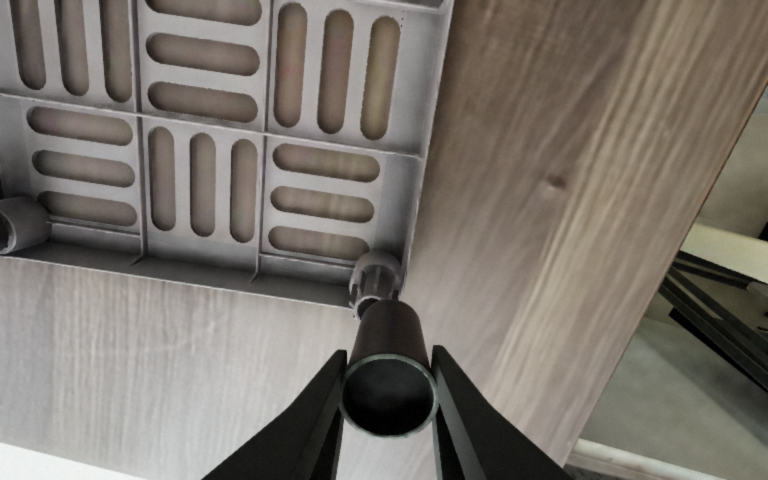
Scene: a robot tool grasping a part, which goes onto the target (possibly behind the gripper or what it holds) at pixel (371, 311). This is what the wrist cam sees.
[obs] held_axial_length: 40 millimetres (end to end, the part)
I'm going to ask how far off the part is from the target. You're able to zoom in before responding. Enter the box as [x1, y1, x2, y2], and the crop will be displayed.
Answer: [310, 260, 460, 410]
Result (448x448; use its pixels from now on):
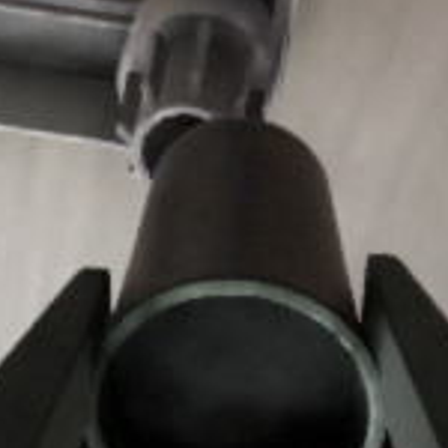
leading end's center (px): (240, 194)
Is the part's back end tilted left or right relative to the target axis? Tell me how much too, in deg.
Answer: 0 degrees
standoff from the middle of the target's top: 4.8 mm
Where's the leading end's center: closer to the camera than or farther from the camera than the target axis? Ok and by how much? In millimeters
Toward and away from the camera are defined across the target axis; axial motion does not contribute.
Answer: farther, 2.3 mm
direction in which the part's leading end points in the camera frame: [0.03, -0.27, 0.96]
